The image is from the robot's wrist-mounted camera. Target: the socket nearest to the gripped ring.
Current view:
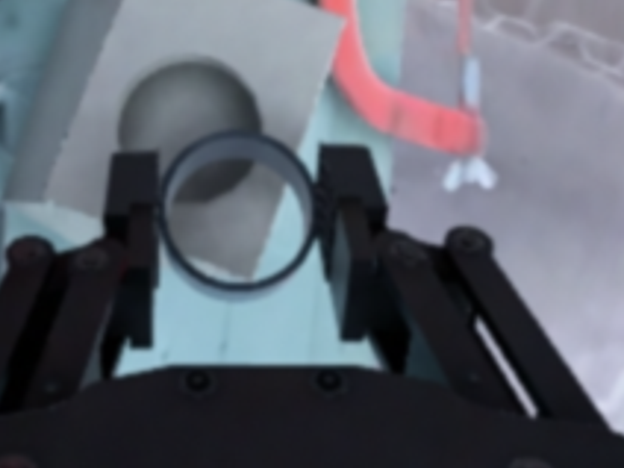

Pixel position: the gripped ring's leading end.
[235, 223]
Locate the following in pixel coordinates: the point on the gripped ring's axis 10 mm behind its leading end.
[237, 213]
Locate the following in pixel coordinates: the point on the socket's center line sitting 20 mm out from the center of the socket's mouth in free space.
[180, 113]
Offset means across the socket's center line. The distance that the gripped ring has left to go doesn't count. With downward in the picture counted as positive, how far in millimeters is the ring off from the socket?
+20.5 mm
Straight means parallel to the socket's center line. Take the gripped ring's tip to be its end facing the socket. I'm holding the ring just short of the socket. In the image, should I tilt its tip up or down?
Up
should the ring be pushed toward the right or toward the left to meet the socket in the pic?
toward the left
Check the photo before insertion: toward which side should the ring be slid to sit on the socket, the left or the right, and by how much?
The left, 10.0 mm
